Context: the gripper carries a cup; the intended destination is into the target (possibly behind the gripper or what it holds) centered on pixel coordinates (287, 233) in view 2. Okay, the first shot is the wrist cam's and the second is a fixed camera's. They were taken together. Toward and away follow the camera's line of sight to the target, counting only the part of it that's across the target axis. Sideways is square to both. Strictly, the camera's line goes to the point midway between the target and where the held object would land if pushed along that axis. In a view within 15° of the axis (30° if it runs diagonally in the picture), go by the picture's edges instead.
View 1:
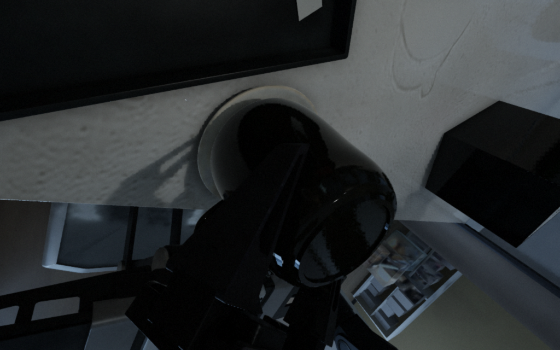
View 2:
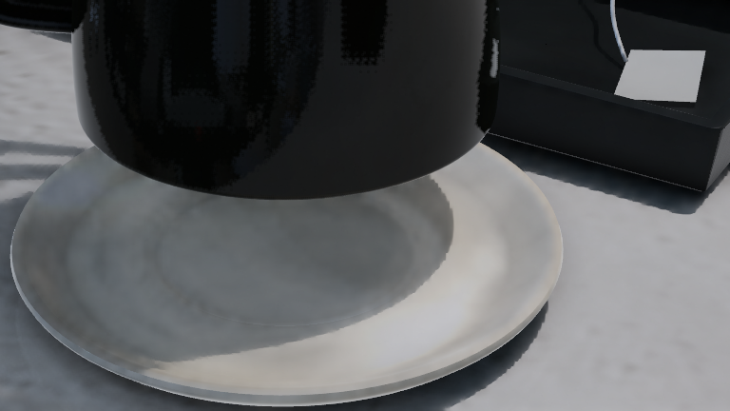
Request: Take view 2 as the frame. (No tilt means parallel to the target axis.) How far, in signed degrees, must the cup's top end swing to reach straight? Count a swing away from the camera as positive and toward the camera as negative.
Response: -3°
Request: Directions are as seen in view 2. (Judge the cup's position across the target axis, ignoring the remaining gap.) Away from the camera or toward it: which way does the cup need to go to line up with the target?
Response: toward
